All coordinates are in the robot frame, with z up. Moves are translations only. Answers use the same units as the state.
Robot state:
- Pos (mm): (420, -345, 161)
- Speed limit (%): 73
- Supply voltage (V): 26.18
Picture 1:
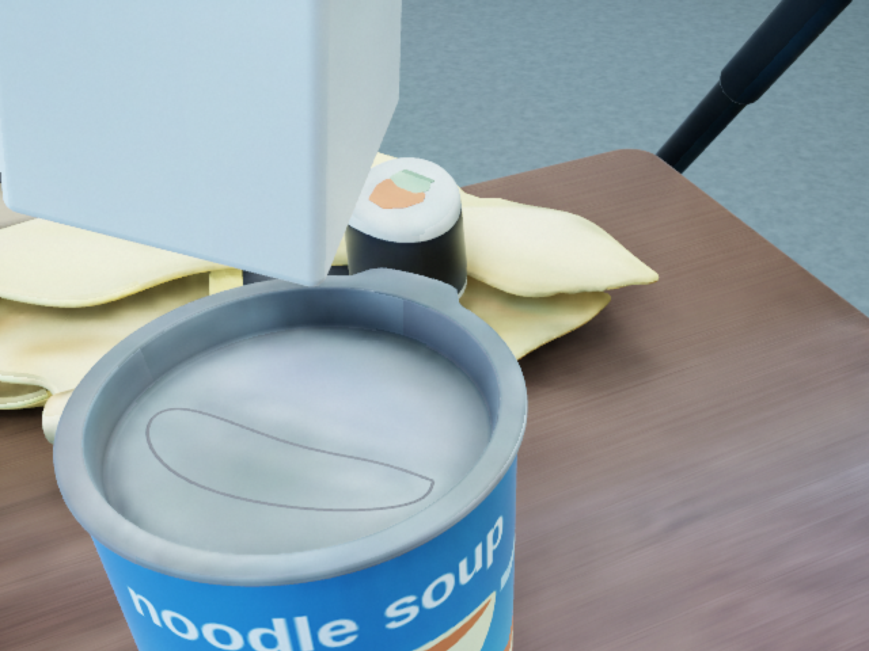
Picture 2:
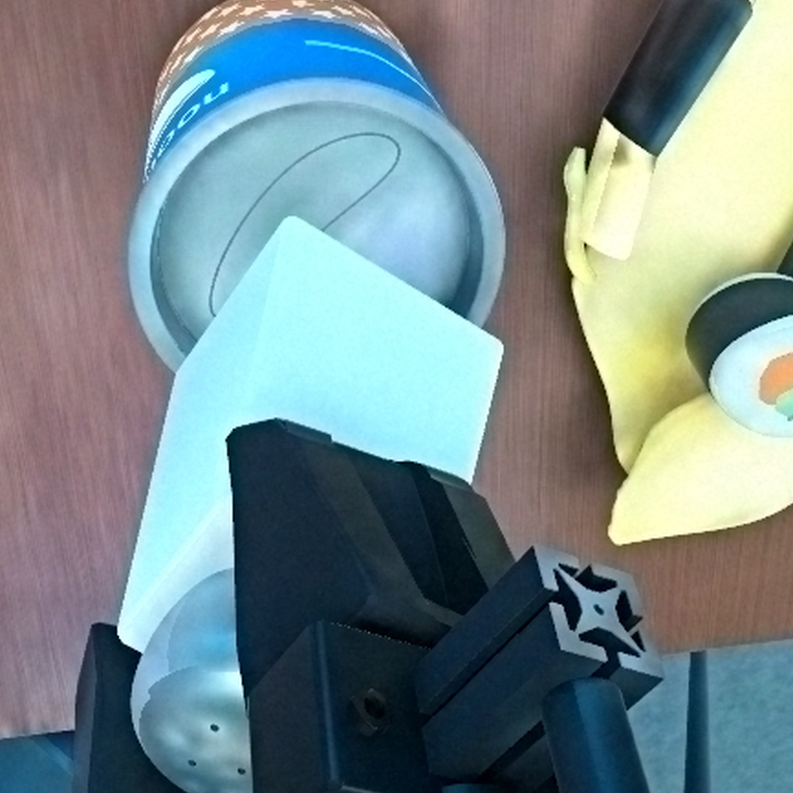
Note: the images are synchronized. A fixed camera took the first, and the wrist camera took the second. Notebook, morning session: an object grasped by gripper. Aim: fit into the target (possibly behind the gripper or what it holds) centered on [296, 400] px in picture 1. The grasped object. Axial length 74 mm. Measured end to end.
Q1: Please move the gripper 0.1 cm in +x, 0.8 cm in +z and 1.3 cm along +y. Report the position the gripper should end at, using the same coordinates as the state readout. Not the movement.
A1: (421, -332, 169)
